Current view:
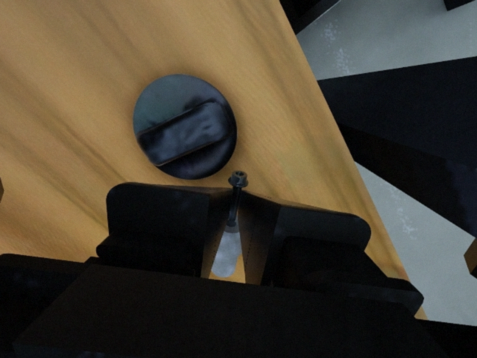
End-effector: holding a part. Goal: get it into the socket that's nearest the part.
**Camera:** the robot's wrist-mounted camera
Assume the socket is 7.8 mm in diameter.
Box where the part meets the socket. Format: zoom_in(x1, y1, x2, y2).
zoom_in(180, 160, 280, 260)
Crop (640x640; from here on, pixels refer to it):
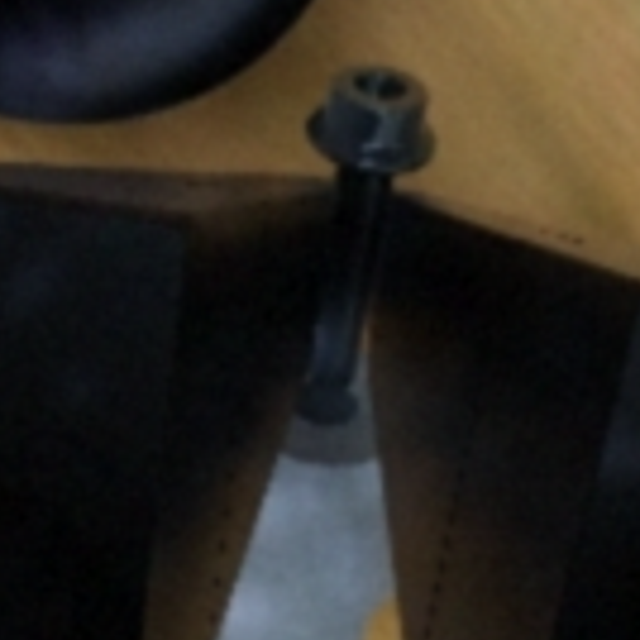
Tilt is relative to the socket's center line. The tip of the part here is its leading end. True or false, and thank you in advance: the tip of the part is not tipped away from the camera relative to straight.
False
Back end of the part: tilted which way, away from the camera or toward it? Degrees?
Toward the camera, 3°
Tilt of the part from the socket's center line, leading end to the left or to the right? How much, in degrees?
0 degrees
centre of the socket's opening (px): [322, 402]
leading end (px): [330, 373]
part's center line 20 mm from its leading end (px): [356, 225]
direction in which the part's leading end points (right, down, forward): [-0.15, 0.87, 0.47]
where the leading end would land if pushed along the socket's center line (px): [327, 392]
